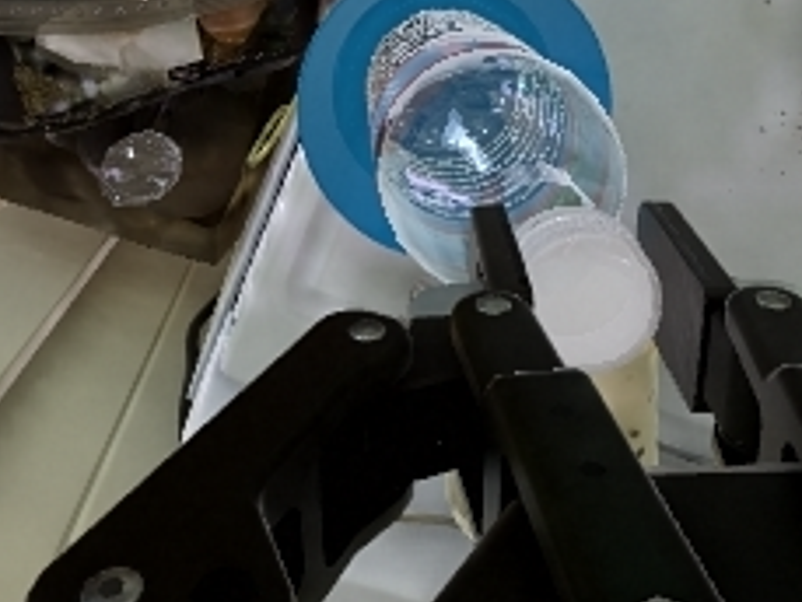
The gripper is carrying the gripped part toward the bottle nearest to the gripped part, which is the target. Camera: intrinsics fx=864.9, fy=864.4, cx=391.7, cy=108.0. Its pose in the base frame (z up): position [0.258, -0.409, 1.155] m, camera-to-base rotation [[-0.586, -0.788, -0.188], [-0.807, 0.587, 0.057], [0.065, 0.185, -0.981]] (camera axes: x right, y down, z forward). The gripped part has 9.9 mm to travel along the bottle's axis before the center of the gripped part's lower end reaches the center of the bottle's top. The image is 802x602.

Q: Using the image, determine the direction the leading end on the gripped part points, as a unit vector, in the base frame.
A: [-0.07, -0.04, -1.00]
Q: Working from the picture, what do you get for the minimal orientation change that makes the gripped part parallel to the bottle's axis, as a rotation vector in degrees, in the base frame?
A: [2, -4, 0]
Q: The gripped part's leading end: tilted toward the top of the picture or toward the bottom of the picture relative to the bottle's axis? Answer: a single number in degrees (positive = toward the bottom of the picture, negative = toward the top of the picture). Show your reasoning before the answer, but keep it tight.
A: Leading end at [571, 277]
10 mm back along its center line: [581, 295]
If it were straight, that would be at [586, 297]
The difference has a component of 1.9 px toward the top of the picture
At about 5.21 px/mm, that's 1.9 / 5.21 = 0.4 mm
Its rear end leans asin(0.4 / 10) = 2° that way, so its leading end points toward the bottom of the picture
Final answer: +2
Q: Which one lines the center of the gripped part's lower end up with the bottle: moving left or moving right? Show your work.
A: Leading end at [571, 277], bottle at [544, 239]
Gap along the axis ≈ 9.9 mm
Pushed straight on, it lands at [558, 258]
Its miss has a component of 14.2 px right
Scale that way ≈ 4.86 px/mm
Offset = 14.2 / 4.86 = 2.9 mm
Final answer: left
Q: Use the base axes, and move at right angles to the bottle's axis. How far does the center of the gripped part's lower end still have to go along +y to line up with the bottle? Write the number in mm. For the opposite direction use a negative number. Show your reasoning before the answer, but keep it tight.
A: Move right ≈ -2.9 mm, along [-0.59, -0.81, 0.00]
Move toward the bottom of the picture ≈ -4.2 mm, along [-0.81, 0.59, 0.00]
y: -2.9 × -0.81 + -4.2 × 0.59 = -0.1 mm
Final answer: -0.1
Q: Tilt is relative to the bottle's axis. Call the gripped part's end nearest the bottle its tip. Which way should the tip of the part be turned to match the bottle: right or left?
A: Left
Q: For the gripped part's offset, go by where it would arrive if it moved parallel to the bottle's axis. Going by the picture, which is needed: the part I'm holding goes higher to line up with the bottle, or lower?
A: higher
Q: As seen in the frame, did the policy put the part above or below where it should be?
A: Below
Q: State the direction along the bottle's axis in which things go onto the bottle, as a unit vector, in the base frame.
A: [0.00, 0.00, -1.00]
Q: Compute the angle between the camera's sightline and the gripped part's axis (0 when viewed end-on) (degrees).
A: 22
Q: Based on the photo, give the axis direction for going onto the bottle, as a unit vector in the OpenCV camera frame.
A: [-0.07, -0.19, 0.98]
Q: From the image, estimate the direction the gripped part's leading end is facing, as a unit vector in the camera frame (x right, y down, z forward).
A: [0.01, -0.15, 0.99]
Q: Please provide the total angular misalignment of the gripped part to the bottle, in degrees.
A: 5
